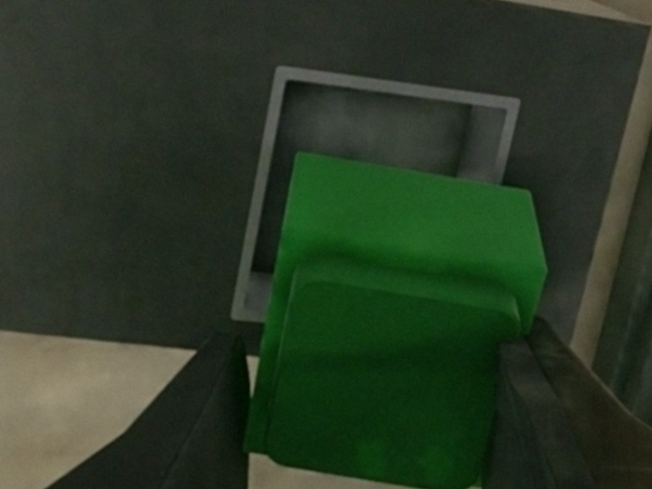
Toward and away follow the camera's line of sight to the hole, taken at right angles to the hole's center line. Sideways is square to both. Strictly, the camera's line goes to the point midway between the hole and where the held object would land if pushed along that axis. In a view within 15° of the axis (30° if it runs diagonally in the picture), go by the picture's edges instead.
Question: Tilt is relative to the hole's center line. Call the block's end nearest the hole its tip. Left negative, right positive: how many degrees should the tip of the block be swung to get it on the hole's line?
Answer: -15°
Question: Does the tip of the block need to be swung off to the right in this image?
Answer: No.
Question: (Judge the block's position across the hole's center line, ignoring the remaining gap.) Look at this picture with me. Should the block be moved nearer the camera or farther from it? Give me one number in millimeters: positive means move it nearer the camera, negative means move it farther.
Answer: +5.5 mm
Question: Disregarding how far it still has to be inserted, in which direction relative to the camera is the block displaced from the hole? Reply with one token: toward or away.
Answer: away
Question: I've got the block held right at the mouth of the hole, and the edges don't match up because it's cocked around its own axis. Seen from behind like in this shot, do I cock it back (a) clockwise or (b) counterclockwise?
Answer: a
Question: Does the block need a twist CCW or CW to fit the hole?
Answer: It needs a 2° twist CW.
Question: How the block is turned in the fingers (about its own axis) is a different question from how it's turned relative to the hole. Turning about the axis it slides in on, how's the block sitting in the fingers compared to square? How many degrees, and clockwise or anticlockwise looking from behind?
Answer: 13 degrees clockwise
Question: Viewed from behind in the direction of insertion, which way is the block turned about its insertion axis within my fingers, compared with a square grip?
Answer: Clockwise
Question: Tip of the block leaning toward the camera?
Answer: Yes
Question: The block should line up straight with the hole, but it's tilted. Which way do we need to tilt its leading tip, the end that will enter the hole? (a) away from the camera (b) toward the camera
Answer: a
